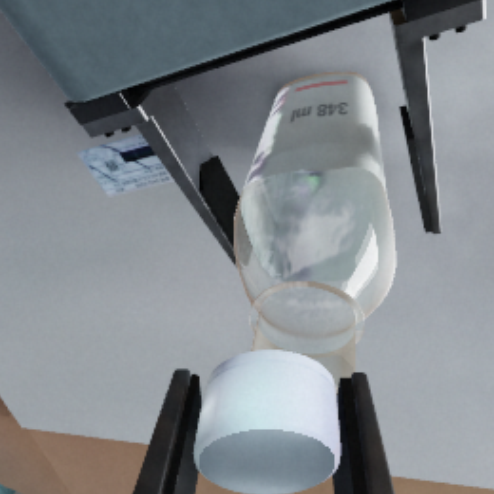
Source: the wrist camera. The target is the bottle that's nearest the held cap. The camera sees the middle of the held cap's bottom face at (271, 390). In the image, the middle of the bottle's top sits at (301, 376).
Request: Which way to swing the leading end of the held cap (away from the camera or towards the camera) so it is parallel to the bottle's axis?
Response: Towards
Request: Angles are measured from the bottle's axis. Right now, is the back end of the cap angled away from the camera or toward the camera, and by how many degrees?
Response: Toward the camera, 4 degrees
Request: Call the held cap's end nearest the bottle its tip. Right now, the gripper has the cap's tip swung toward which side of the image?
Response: Left
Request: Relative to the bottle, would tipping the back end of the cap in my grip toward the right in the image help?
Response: No
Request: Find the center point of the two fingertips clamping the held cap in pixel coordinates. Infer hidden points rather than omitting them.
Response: (270, 406)
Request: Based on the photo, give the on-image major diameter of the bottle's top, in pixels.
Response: 109 px
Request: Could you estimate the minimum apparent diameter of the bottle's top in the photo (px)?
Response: 60 px
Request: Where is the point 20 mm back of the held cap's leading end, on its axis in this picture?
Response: (267, 463)
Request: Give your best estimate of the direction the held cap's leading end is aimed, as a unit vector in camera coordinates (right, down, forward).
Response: [-0.02, -0.57, 0.82]
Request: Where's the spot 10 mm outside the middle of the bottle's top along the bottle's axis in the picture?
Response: (298, 408)
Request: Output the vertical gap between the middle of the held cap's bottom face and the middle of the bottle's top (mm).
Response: 6 mm
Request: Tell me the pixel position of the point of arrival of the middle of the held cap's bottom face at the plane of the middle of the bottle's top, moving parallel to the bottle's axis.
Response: (273, 373)
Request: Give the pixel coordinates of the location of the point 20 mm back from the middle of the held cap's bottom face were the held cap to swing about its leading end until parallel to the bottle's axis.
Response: (259, 465)
